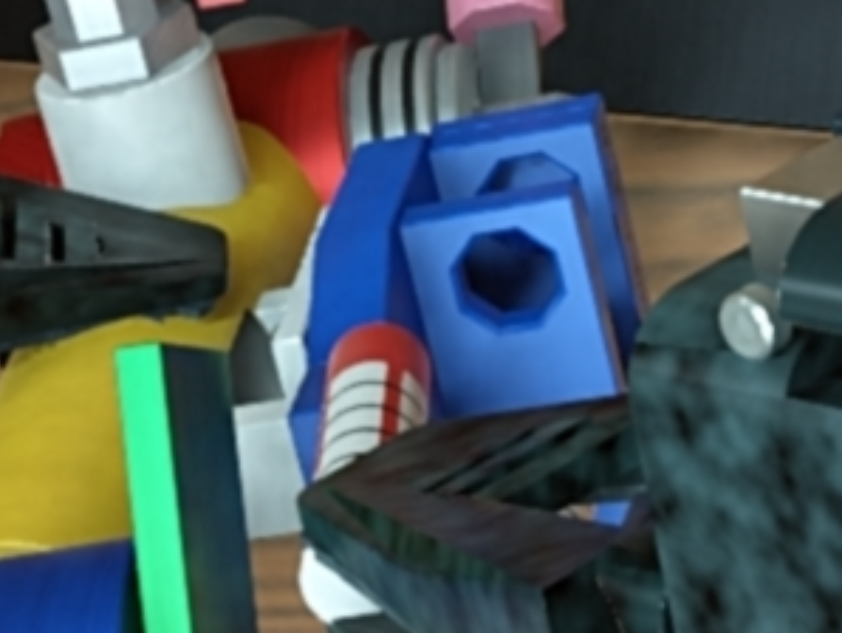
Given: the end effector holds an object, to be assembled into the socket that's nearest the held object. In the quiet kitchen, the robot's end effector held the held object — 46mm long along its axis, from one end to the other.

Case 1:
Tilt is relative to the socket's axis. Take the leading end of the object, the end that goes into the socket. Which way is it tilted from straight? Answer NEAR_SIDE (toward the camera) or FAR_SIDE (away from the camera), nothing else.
FAR_SIDE

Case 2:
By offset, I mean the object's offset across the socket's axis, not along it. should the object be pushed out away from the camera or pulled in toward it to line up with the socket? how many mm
pushed out away from the camera, 3 mm

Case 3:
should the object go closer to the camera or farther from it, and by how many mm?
farther from the camera, 3 mm

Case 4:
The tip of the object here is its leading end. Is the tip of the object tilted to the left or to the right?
The tip is tilted to the left.

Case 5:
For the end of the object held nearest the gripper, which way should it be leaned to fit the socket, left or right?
left

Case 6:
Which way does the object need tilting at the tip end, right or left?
Right

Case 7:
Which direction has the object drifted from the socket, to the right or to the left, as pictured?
It has drifted to the left.

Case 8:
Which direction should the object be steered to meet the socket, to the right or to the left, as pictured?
It should be steered to the right.
